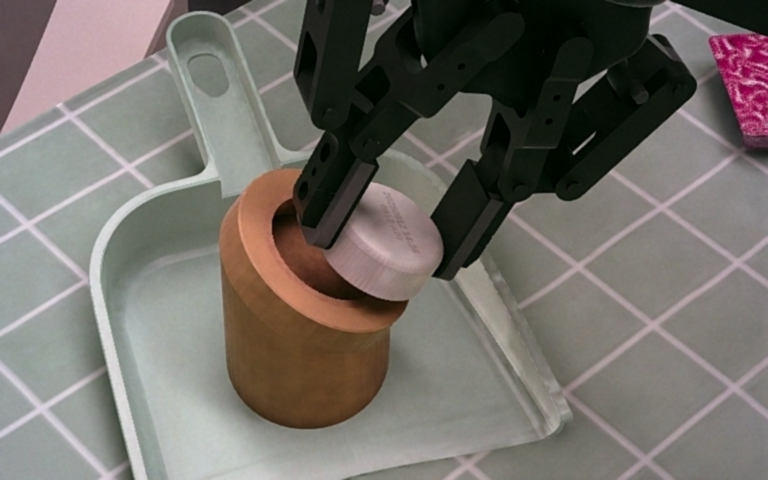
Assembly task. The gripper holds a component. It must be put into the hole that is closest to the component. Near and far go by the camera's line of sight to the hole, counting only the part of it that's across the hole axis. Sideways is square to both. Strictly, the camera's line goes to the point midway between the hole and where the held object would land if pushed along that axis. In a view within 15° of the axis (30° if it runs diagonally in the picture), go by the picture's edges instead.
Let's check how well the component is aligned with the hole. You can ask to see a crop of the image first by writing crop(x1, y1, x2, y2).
crop(250, 130, 580, 460)
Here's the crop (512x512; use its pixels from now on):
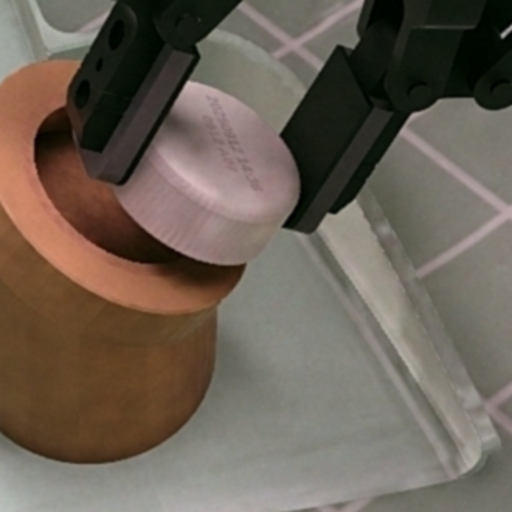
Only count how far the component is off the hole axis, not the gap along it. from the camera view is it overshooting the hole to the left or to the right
to the right
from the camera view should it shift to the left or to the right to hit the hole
to the left
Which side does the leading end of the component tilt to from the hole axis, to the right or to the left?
right
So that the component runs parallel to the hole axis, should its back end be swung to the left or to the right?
right
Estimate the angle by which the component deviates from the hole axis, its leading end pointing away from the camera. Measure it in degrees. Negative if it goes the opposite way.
-6
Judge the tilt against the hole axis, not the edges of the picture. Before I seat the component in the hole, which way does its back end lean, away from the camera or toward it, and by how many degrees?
Away from the camera, by 6 degrees.
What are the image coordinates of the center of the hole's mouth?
(120, 182)
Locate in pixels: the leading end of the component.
(185, 194)
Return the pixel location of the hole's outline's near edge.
(76, 230)
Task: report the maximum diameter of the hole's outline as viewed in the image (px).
197 px
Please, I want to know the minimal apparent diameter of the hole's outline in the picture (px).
127 px
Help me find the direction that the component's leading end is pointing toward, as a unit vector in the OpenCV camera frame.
[-0.49, 0.69, 0.53]
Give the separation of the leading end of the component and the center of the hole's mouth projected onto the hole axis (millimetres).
6.2 mm
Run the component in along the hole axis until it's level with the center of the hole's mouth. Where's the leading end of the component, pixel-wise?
(170, 211)
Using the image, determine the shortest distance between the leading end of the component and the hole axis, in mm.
13.0 mm
